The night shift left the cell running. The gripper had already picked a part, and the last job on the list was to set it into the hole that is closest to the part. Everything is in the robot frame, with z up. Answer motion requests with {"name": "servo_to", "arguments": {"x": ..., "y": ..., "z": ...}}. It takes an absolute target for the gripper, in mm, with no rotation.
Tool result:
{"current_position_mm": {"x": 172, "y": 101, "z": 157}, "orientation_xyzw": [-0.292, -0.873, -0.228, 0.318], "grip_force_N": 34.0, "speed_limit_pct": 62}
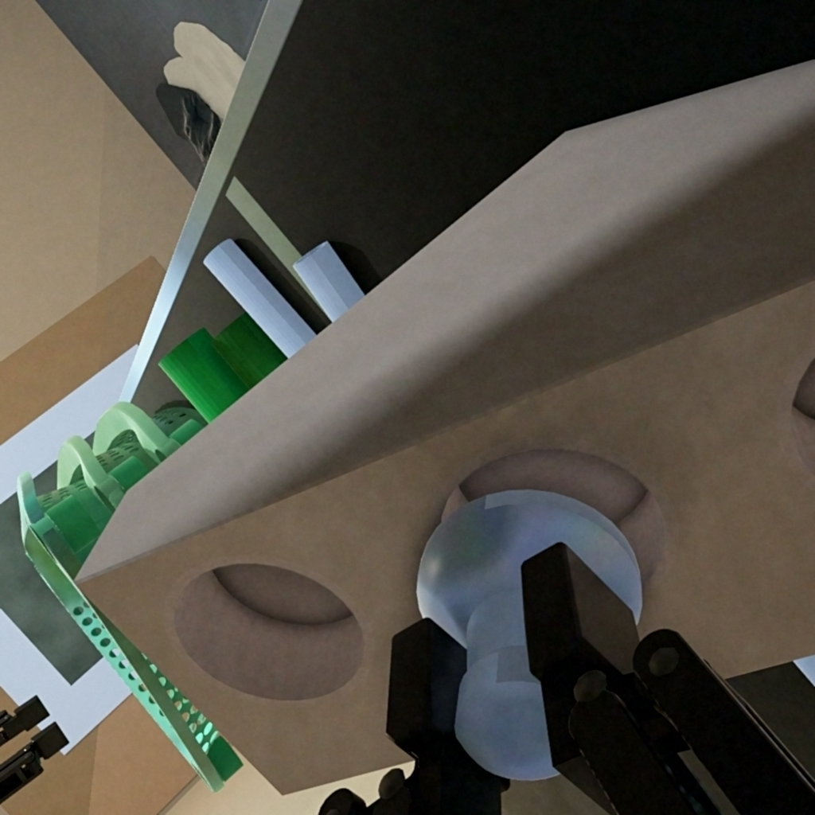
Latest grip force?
34.0 N
